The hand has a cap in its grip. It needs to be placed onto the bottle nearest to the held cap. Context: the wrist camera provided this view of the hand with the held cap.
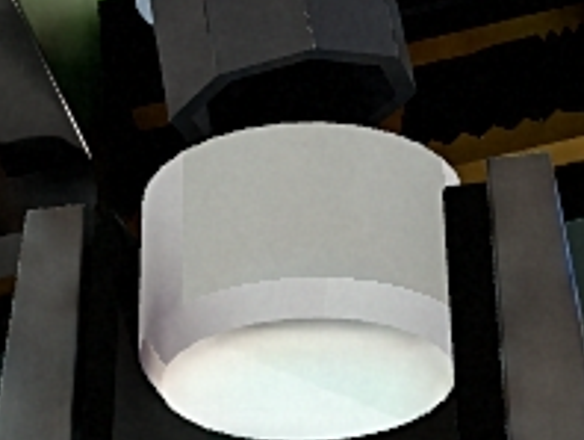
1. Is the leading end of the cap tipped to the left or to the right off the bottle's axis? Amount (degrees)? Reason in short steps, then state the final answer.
Leading end at [303, 205]
10 mm back along its center line: [307, 340]
If it were straight, that would be at [329, 345]
The difference has a component of 21.4 px to the left
At about 15.21 px/mm, that's 21.4 / 15.21 = 1.4 mm
Its rear end leans asin(1.4 / 10) = 8° that way, so its leading end points to the right
=> 8° right

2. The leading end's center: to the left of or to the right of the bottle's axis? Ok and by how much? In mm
0.7 mm left

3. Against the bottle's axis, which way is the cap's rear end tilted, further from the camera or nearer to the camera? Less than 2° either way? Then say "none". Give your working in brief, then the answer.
If it were straight, the cap would be seen about 69° from end-on
It's seen about 61° from end-on
Its rear end leans 69 - 61 = 8° nearer to the camera, so its leading end points further from the camera
=> nearer

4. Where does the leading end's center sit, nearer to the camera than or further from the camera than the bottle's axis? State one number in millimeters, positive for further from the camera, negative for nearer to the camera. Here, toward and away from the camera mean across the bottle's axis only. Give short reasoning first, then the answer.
Leading end at [303, 205], bottle at [294, 106]
Gap along the axis ≈ 5.2 mm
Pushed straight on, it lands at [290, 135]
Its miss has a component of 28.0 px further from the camera
Scale that way ≈ 5.88 px/mm
Offset = 28.0 / 5.88 = 4.8 mm
=> +4.8

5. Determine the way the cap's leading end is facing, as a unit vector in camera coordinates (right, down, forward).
[-0.04, -0.79, 0.61]

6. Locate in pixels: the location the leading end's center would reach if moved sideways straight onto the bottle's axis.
[308, 177]
